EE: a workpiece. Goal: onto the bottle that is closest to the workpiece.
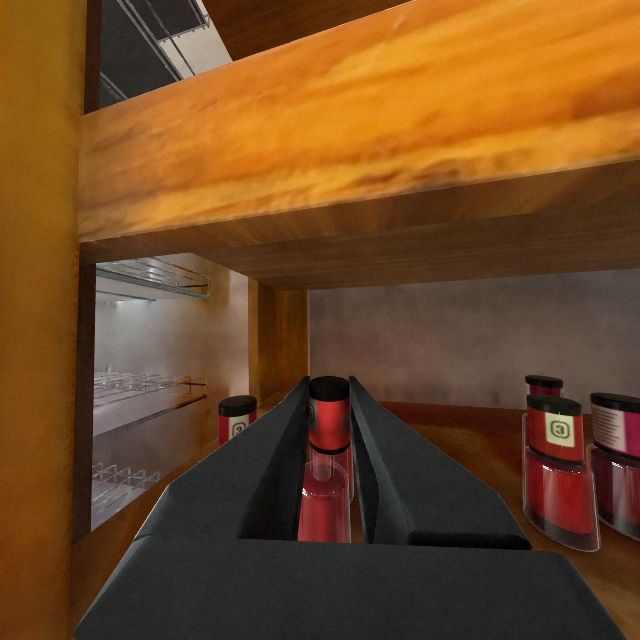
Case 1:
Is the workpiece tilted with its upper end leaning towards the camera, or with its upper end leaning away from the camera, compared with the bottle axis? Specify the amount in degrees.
Towards, 6 deg
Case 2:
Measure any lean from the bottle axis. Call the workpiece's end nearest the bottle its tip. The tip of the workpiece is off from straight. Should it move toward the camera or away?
toward
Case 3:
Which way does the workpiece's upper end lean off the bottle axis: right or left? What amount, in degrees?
0 deg
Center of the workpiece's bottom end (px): (329, 440)
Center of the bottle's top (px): (321, 449)
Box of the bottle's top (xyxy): [309, 442, 334, 456]
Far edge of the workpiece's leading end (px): (329, 428)
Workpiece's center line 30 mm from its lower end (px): (329, 385)
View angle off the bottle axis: 60 deg
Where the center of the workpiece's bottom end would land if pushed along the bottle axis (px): (329, 449)
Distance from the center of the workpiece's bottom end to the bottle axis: 4 mm
